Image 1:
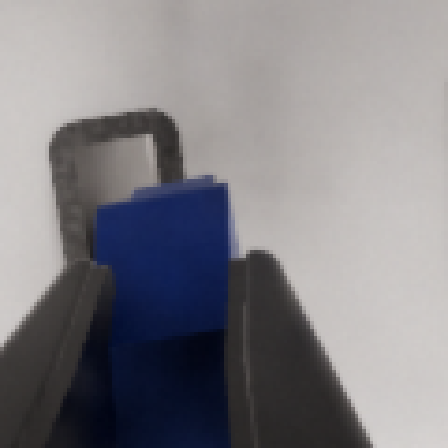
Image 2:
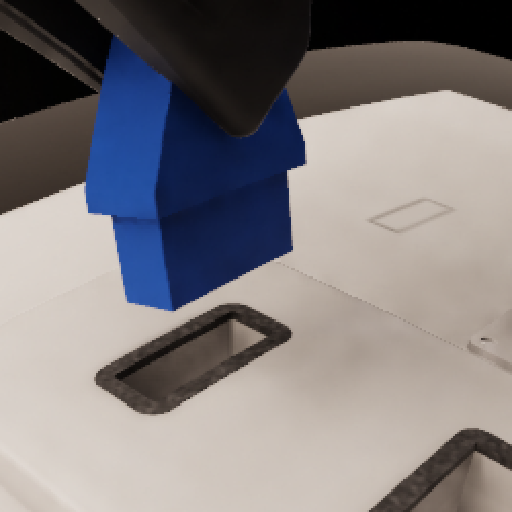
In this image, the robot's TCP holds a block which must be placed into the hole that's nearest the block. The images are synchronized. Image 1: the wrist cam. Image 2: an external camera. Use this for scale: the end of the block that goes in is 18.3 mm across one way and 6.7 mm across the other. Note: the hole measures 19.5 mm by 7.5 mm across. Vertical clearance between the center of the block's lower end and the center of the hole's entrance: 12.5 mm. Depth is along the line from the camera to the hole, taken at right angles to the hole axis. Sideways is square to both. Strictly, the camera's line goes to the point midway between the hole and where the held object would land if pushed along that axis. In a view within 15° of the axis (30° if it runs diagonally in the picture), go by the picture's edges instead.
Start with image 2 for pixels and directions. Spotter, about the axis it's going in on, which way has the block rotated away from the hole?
Counterclockwise
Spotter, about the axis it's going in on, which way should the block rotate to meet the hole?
Clockwise
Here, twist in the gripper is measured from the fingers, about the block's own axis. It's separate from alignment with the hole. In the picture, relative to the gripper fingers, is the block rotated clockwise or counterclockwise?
It's rotated counterclockwise.
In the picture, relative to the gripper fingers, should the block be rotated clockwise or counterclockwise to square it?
It should be rotated clockwise.
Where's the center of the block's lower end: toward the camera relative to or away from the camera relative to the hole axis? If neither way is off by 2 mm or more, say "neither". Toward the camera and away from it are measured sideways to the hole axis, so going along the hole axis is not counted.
toward
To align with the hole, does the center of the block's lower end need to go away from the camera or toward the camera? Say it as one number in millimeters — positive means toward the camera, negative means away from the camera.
-3.9
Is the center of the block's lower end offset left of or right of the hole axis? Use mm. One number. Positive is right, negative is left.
1.9
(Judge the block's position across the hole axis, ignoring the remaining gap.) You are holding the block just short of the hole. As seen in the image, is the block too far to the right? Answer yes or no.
Yes
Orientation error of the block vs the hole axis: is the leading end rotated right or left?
right
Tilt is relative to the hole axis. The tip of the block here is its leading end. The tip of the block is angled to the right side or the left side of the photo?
It is angled to the right side.
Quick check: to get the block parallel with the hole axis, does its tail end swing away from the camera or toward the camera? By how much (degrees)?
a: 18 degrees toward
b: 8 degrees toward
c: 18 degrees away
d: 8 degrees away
b
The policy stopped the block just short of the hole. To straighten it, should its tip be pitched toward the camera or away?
Its tip should be pitched away from the camera.
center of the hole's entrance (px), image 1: (127, 244)
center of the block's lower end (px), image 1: (193, 288)
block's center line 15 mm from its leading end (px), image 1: (184, 350)
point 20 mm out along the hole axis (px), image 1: (151, 307)
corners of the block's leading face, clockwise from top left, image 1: (132, 189), (214, 174), (252, 383), (174, 395)
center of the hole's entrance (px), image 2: (196, 352)
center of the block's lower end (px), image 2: (213, 273)
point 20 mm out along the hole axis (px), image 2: (195, 192)
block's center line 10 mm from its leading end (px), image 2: (202, 180)
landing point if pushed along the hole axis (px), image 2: (213, 371)
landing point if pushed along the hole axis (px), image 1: (174, 250)
